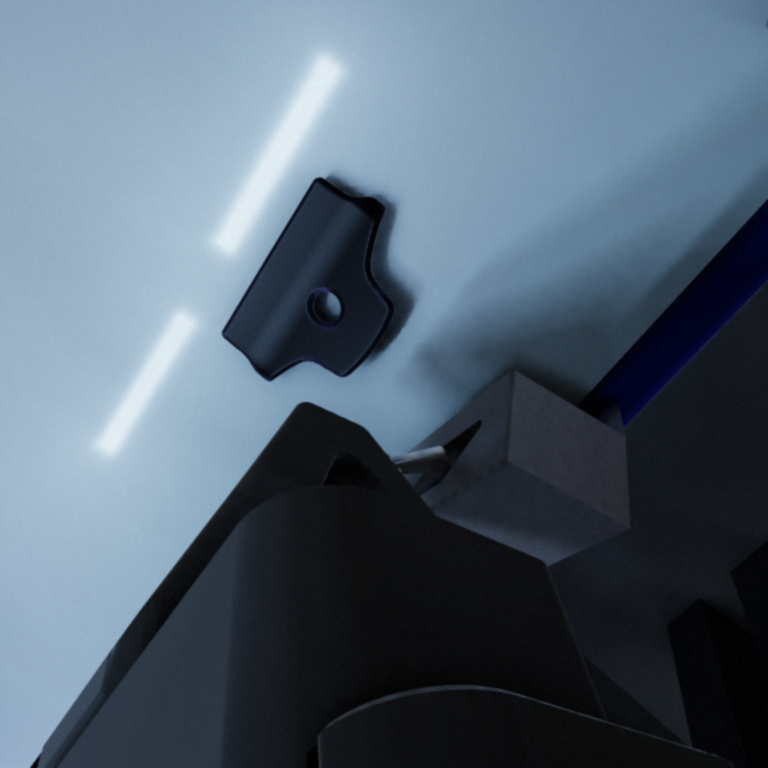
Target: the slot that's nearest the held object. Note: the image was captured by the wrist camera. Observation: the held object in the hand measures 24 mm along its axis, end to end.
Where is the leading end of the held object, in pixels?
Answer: (419, 497)

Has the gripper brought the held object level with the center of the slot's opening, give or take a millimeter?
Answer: Yes

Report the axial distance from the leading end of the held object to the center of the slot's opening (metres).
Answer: 0.001

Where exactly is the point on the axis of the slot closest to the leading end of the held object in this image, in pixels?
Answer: (438, 462)

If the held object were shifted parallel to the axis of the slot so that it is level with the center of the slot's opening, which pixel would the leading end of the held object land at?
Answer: (422, 498)

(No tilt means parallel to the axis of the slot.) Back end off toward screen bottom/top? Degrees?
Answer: Toward screen top, 2°

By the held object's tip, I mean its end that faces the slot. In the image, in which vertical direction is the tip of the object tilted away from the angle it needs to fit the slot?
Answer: Down

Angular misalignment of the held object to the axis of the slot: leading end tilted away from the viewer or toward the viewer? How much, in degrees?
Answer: 2° toward

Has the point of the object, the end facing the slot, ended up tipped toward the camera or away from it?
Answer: Toward the camera

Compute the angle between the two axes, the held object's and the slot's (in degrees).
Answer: 3
